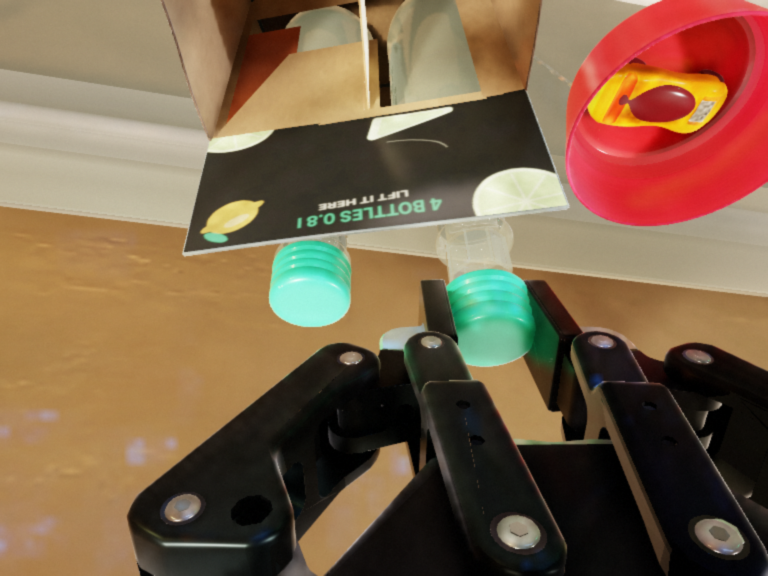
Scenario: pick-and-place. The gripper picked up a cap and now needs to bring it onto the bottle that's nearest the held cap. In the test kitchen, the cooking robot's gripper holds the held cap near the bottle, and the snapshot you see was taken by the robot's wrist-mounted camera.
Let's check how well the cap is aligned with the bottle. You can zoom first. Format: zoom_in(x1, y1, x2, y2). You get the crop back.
zoom_in(390, 210, 570, 390)
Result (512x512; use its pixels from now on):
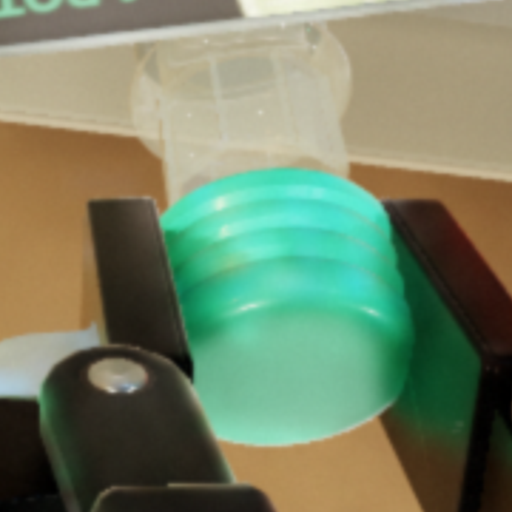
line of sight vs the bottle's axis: 50 degrees
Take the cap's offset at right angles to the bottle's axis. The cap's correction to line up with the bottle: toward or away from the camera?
Away
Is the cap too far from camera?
No
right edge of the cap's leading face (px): x=392, y=226
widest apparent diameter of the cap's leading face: 254 px
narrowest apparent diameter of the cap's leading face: 157 px
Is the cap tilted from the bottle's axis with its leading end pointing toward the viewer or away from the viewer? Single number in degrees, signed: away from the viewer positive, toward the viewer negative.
1
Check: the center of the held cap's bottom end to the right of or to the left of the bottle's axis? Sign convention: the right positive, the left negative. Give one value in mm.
-0.2
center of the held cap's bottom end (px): x=265, y=246
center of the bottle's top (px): x=258, y=197
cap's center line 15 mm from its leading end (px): x=284, y=365
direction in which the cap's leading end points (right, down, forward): [-0.01, -0.76, 0.65]
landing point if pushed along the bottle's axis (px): x=252, y=178
